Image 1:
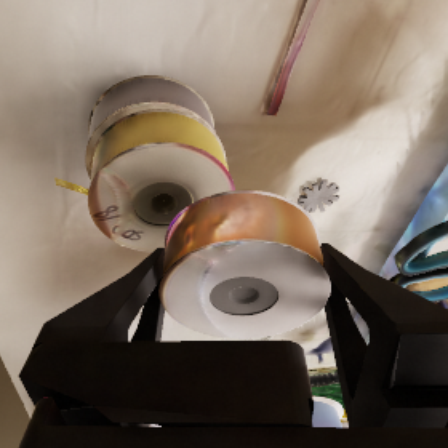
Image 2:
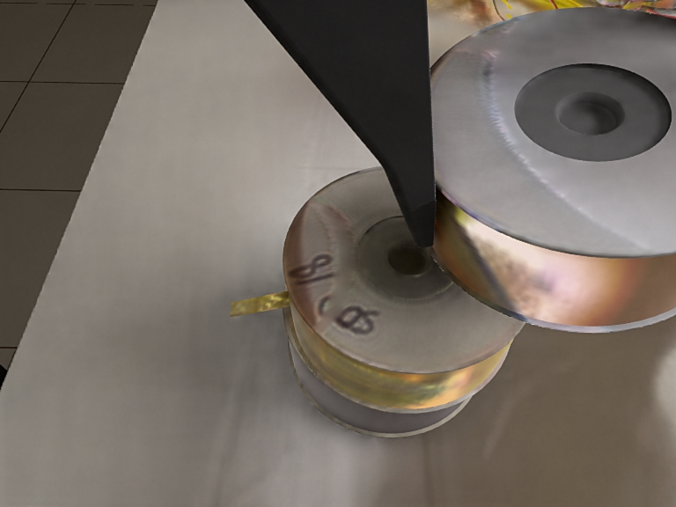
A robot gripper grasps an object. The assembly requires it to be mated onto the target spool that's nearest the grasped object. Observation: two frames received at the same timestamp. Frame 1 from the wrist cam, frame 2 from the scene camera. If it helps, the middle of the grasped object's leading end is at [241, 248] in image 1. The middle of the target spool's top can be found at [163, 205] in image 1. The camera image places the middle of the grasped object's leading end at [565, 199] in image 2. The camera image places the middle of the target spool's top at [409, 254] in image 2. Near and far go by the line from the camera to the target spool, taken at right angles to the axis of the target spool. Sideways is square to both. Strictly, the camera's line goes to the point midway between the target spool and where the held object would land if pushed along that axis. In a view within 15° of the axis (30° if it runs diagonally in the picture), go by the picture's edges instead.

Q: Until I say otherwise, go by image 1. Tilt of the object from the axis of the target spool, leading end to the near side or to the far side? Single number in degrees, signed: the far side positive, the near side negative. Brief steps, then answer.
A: Leading end at [241, 248]
20 mm back along its center line: [243, 284]
If it were straight, that would be at [250, 284]
The difference has a component of 0.6 px to the near side
At about 1.36 px/mm, that's 0.6 / 1.36 = 0.4 mm
Its rear end leans asin(0.4 / 20) = 1° that way, so its leading end points to the far side
Answer: 1

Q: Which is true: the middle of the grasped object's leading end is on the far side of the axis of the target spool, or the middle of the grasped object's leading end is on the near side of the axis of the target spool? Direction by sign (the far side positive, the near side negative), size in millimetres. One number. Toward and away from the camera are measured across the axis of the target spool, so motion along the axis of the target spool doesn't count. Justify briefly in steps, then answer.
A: Image 1: leading end at [241, 248], target spool at [163, 205]
Image 2: leading end at [565, 199], target spool at [409, 254]
Let g be the gap along the axis, d the offset away from image 1's camera, and s the offset to the right in image 1
s ≈ 31.3 mm
In image 1 it looks 22.5 mm out along the axis: 0.68 g + 0.73 d - 0.09 s = 22.5
In image 2 it looks 19.2 mm out along the axis: 0.6 g - 0.71 d + 0.36 s = 19.2
Solving: g = 25.8 mm, d = 10.6 mm
Answer: 10.6

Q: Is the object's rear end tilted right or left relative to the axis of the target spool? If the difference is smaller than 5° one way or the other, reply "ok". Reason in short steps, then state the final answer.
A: Leading end at [241, 248]
20 mm back along its center line: [243, 284]
If it were straight, that would be at [250, 284]
The difference has a component of 7.5 px left
At about 2.4 px/mm, that's 7.5 / 2.4 = 3.1 mm
Its rear end leans asin(3.1 / 20) = 9° that way, so its leading end points right
Answer: Left

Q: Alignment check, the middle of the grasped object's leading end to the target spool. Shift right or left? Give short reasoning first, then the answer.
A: Leading end at [241, 248], target spool at [163, 205]
Gap along the axis ≈ 25.6 mm
Pushed straight on, it lands at [230, 208]
Its miss has a component of 65.2 px right
Scale that way ≈ 2.08 px/mm
Offset = 65.2 / 2.08 = 31.3 mm
Answer: Left

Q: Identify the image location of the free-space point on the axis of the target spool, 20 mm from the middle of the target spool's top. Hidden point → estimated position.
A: [167, 236]

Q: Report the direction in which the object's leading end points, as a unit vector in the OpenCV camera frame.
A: [0.01, -0.74, 0.67]

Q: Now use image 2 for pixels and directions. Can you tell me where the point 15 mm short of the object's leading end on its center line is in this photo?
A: [578, 152]

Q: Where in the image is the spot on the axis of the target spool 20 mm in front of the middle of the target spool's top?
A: [418, 205]

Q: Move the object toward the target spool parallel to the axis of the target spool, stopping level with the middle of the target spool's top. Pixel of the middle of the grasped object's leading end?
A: [533, 263]

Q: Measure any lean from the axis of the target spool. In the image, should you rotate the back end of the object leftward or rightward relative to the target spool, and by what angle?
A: Rightward, 8°
